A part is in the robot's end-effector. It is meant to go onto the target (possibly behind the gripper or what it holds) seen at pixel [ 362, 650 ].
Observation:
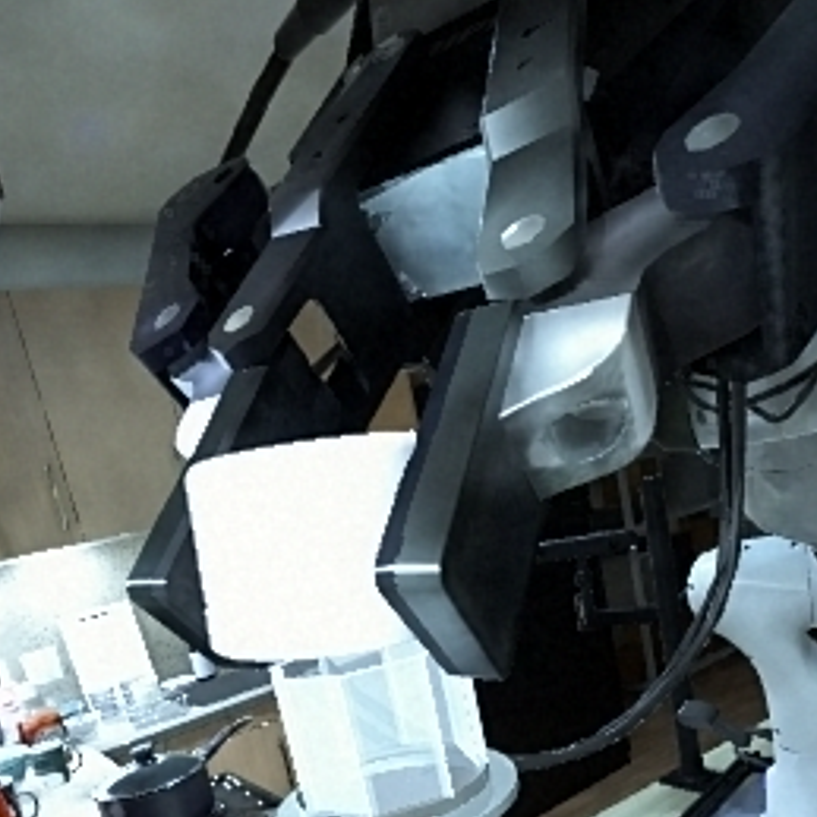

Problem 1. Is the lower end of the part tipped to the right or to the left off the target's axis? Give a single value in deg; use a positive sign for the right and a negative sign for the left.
-6
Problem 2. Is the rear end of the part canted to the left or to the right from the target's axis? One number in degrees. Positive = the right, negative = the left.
+6
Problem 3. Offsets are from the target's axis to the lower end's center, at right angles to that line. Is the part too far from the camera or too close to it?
Too close to the camera, by 4.3 mm.
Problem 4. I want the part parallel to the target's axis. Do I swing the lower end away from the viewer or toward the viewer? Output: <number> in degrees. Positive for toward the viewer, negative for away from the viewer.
+2
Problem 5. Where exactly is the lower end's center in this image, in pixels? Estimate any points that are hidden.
(341, 628)
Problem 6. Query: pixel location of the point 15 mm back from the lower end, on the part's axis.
(325, 506)
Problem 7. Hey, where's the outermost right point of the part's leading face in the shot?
(467, 611)
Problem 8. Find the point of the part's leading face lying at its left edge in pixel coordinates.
(214, 645)
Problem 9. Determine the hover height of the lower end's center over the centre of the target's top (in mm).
4.2
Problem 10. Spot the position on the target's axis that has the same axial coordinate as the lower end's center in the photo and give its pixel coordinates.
(354, 619)
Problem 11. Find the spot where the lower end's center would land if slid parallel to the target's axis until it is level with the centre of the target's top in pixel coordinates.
(349, 660)
